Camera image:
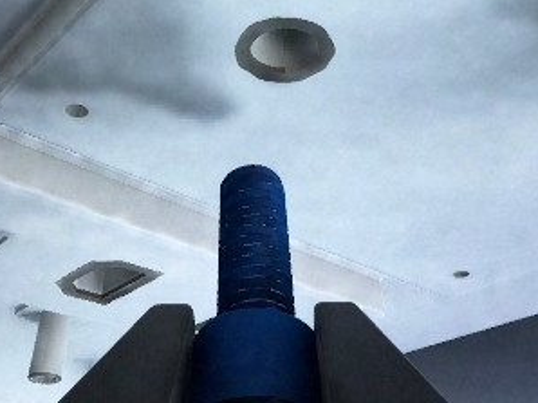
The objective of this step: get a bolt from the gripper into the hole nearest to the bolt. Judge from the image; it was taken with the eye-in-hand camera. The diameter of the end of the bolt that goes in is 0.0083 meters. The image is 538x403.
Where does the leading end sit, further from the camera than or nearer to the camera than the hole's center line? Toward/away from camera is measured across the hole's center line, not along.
Further

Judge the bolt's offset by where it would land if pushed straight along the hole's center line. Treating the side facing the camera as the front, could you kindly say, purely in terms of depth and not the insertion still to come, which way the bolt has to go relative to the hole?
Toward the front

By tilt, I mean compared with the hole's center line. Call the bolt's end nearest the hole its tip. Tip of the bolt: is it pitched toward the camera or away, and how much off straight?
Away, 17°

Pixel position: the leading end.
(252, 189)

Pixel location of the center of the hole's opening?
(284, 51)

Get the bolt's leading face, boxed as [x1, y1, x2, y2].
[220, 164, 284, 212]

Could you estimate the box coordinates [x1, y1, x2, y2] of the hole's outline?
[250, 28, 319, 72]

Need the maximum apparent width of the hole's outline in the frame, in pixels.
69 px

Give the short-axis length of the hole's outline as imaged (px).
44 px

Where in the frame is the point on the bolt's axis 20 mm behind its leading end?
(255, 343)

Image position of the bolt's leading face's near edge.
(250, 164)

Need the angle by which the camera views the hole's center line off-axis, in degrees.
50°

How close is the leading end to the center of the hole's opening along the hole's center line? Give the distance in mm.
11.7 mm

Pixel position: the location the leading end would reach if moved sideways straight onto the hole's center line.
(291, 131)

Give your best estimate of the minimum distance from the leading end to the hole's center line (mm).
13.8 mm
